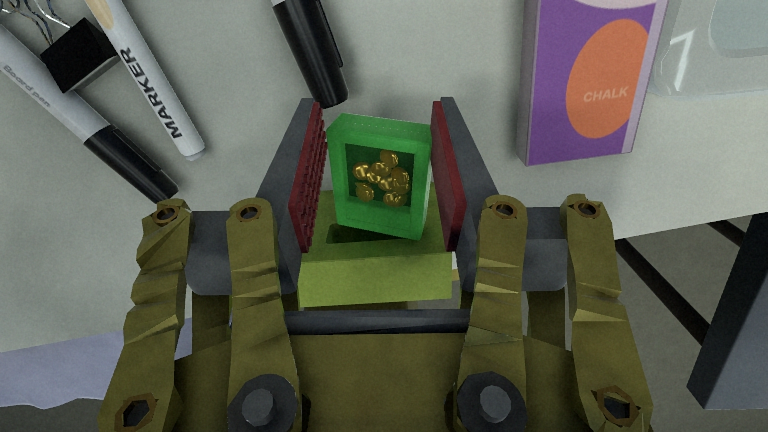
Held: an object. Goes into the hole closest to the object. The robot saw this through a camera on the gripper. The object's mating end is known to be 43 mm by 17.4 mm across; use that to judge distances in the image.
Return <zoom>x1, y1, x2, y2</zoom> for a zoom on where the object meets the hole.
<zoom>290, 60, 510, 280</zoom>
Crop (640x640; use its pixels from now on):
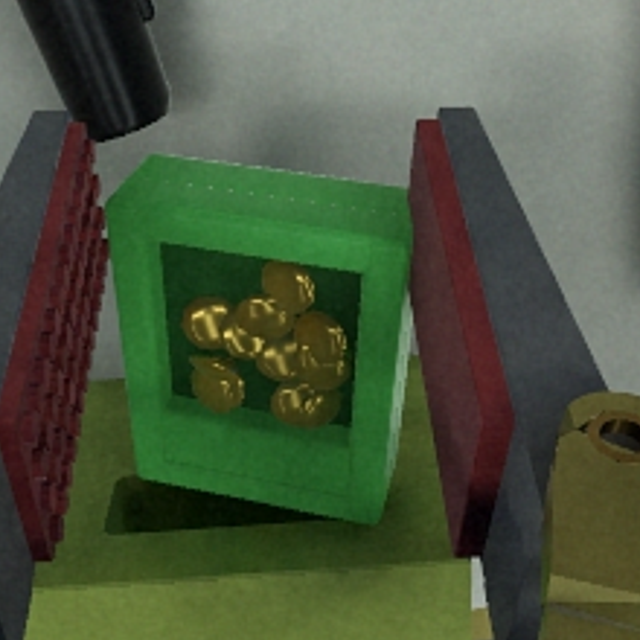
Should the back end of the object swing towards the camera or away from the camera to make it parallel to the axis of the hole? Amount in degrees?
Away, 10°
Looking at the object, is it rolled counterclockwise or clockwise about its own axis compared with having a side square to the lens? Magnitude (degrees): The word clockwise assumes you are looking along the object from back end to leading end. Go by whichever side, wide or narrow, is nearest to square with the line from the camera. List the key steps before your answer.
Across its leading end, its midline runs from [152, 450] to [387, 496]
Square to the camera, that would run from [145, 472] to [389, 472]
So it's rolled about 16° clockwise
Answer: Clockwise, 16°
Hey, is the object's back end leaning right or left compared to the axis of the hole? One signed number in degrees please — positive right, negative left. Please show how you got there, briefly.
Leading end at [267, 472]
50 mm back along its center line: [266, 217]
If it were straight, that would be at [235, 194]
The difference has a component of 26.8 px right
At about 6.87 px/mm, that's 26.8 / 6.87 = 3.9 mm
Its back end leans asin(3.9 / 50) = 4° that way, so its leading end points left
Answer: 4
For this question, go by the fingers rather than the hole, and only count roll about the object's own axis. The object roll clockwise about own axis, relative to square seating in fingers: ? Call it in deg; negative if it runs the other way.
17
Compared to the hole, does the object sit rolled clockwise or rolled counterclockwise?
Clockwise
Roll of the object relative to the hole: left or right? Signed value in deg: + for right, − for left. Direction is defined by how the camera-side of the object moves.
-16
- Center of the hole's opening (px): [231, 496]
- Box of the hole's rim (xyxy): [101, 458, 357, 535]
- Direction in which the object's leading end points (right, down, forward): [0.00, 0.74, 0.68]
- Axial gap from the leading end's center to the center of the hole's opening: 4.3 mm
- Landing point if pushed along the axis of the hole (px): [269, 492]
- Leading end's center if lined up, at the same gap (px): [228, 476]
